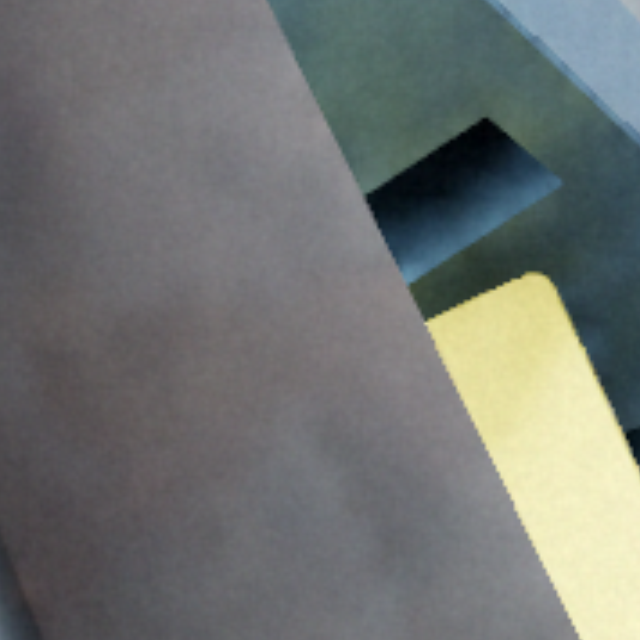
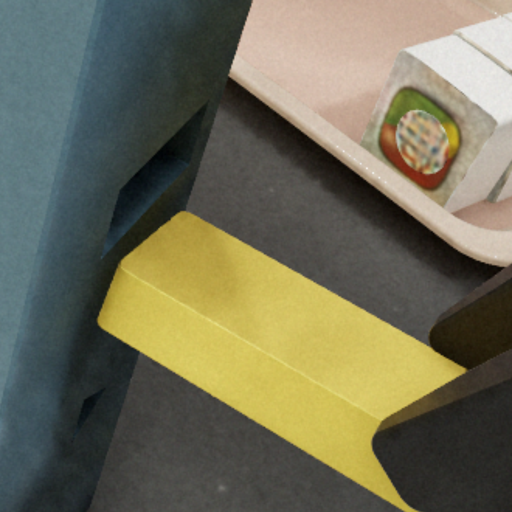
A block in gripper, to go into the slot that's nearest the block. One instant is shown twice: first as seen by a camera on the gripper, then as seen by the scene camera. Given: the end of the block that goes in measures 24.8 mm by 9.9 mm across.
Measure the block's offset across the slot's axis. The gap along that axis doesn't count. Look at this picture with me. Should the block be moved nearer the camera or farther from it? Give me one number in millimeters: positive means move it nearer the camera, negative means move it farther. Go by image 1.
+13.0 mm
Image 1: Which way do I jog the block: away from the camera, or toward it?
toward
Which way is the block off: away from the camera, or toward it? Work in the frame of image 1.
away
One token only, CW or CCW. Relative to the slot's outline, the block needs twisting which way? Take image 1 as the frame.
CCW
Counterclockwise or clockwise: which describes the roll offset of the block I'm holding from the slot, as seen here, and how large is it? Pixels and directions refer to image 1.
Clockwise, 14°.
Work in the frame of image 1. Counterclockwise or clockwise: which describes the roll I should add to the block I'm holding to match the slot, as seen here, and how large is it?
Counterclockwise, 14°.
